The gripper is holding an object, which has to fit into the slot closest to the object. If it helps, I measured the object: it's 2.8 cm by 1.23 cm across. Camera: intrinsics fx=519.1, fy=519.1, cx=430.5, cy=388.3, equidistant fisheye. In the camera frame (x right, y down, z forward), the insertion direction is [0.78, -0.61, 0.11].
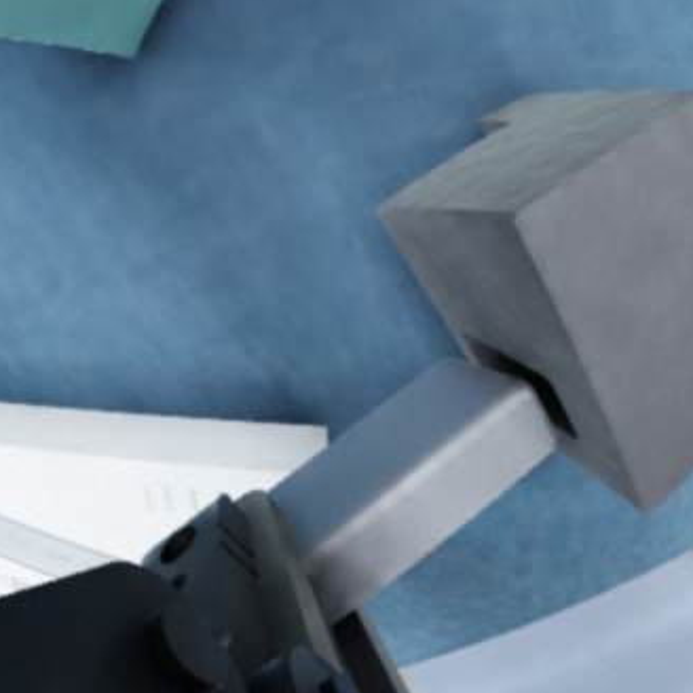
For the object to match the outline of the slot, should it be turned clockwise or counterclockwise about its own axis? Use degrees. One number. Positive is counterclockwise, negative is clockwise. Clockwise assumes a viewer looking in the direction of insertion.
-7
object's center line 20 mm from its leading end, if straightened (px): (404, 469)
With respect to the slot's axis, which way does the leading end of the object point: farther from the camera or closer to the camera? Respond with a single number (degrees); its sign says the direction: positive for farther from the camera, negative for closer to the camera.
5
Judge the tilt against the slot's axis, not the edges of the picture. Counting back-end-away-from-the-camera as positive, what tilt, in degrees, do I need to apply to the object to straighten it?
5 degrees
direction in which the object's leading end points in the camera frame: [0.78, -0.59, 0.20]
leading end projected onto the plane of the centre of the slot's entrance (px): (515, 381)
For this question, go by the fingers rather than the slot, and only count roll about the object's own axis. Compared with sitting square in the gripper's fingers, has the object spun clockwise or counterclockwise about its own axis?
counterclockwise
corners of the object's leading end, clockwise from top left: (449, 351), (532, 377), (566, 443), (480, 402)
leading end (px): (502, 392)
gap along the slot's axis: 3 mm
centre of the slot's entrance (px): (515, 380)
